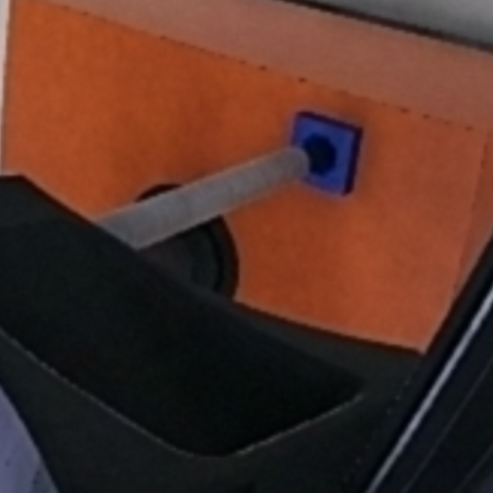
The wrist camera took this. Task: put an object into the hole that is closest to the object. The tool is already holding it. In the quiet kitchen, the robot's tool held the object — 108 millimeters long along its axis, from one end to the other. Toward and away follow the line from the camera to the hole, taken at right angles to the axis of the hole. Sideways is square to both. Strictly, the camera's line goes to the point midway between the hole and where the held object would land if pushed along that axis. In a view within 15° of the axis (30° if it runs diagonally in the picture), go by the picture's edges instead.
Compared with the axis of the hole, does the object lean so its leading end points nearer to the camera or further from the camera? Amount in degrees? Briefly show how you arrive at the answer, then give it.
If it were straight, the object would be seen about 34° from end-on
It's seen about 33° from end-on
Its back end leans 34 - 33 = 1° nearer to the camera, so its leading end points further from the camera
Answer: 1° further
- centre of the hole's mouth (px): x=318, y=154
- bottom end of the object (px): x=301, y=160
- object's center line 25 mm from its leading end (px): x=241, y=185
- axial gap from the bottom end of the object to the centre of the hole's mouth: 10.5 mm
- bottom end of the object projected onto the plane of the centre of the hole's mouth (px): x=324, y=151
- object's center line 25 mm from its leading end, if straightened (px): x=239, y=184
